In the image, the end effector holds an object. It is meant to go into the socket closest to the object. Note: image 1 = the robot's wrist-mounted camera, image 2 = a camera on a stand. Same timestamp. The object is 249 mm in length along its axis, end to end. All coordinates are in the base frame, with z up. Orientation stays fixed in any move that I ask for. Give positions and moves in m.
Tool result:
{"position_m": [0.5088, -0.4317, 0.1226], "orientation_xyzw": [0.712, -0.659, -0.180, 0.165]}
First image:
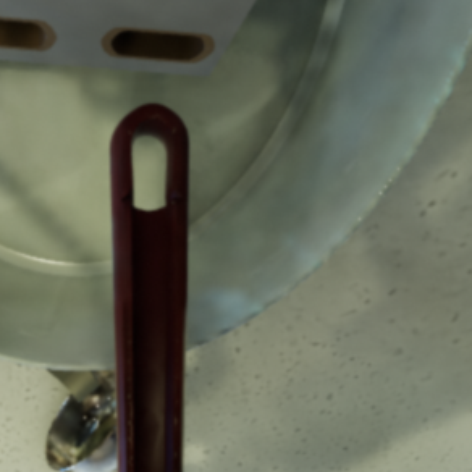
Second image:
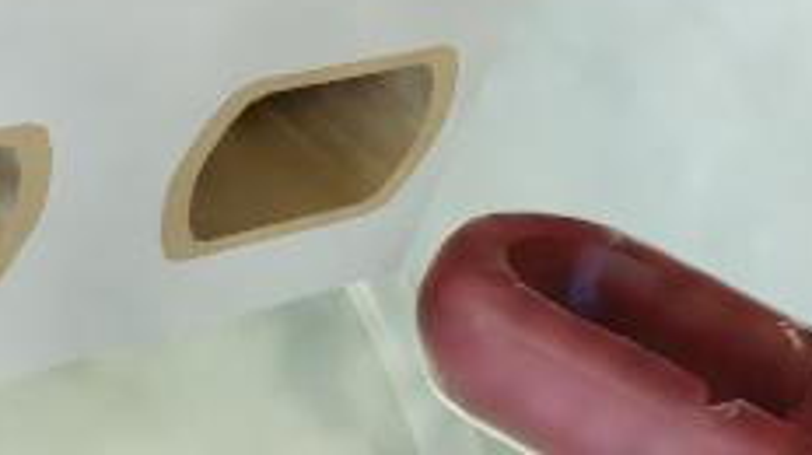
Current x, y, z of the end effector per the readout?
[0.5088, -0.4317, 0.1226]
